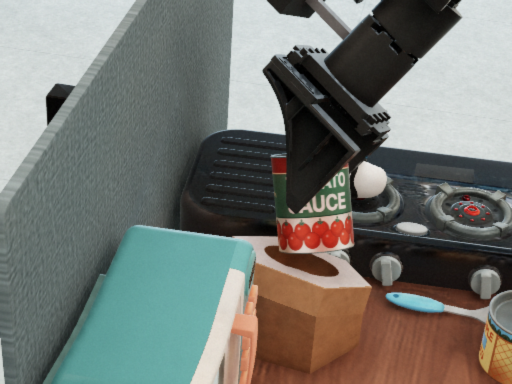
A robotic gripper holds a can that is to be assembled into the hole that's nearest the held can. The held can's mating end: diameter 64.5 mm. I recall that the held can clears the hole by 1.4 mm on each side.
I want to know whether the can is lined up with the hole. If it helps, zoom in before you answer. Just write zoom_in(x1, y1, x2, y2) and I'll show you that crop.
zoom_in(240, 200, 390, 350)
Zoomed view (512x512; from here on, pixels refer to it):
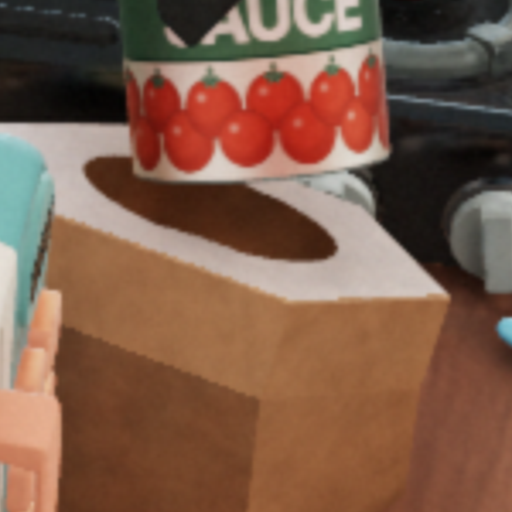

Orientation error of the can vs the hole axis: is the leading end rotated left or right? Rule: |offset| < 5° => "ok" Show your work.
Leading end at (261, 164)
30 mm back along its center line: (252, 46)
If it were straight, that would be at (298, 53)
The difference has a component of 46.7 px left
At about 4.01 px/mm, that's 46.7 / 4.01 = 11.6 mm
Its rear end leans asin(11.6 / 30) = 23° that way, so its leading end points right
=> Right

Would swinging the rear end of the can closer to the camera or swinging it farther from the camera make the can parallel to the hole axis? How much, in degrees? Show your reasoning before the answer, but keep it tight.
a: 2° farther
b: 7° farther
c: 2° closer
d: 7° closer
If it were straight, the can would be seen about 76° from end-on
It's seen about 83° from end-on
Its rear end leans 83 - 76 = 7° farther from the camera, so its leading end points closer to the camera
=> d

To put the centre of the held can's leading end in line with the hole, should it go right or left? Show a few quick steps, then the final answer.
Leading end at (261, 164), hole at (210, 207)
Gap along the axis ≈ 15.4 mm
Pushed straight in, it lands at (243, 221)
Its miss has a component of 35.3 px right
Scale that way ≈ 3.98 px/mm
Offset = 35.3 / 3.98 = 8.9 mm
=> Left

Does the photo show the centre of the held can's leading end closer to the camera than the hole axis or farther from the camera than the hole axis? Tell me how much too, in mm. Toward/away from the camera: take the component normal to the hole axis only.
Hard to tell from this view: probably between 6.0 mm closer and 9.0 mm farther. A closer look or another angle would help.

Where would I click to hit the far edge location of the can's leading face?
(271, 147)

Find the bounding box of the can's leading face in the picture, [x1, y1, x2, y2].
[134, 146, 389, 184]

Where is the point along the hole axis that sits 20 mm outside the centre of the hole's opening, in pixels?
(234, 134)

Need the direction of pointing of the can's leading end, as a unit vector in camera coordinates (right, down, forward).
[0.08, 0.99, 0.08]
